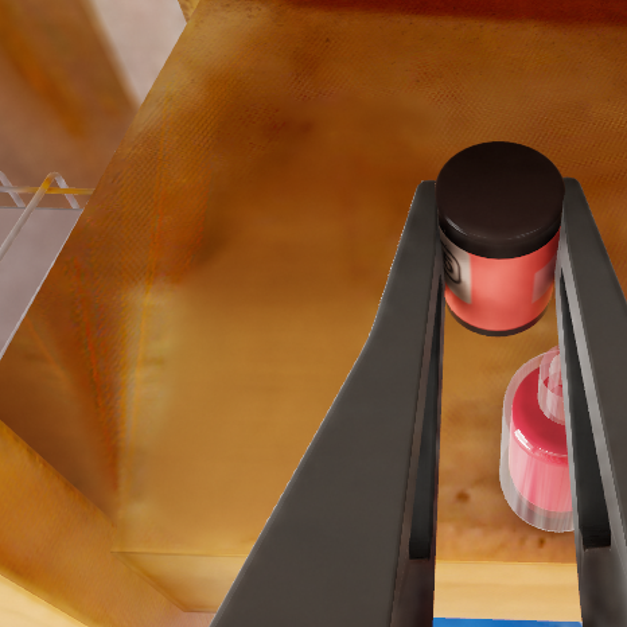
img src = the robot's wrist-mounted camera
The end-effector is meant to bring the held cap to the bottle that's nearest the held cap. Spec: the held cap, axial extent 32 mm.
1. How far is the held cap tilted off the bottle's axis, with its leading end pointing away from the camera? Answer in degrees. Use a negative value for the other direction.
+3

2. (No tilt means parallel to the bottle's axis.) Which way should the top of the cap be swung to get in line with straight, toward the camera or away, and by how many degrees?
Away from the camera, 3°

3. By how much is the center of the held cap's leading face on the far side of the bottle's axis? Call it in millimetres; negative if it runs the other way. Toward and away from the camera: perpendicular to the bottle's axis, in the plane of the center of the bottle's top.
+10.2

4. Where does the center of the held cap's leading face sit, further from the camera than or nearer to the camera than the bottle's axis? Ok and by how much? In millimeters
10.2 mm further

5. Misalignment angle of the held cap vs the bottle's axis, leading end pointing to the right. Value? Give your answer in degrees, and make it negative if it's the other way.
-1
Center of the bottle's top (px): [571, 370]
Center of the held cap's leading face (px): [498, 288]
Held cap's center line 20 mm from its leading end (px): [499, 228]
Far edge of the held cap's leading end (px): [502, 244]
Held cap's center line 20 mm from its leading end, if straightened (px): [497, 223]
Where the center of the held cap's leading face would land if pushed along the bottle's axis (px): [498, 324]
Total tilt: 4°
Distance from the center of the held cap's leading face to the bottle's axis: 18.7 mm
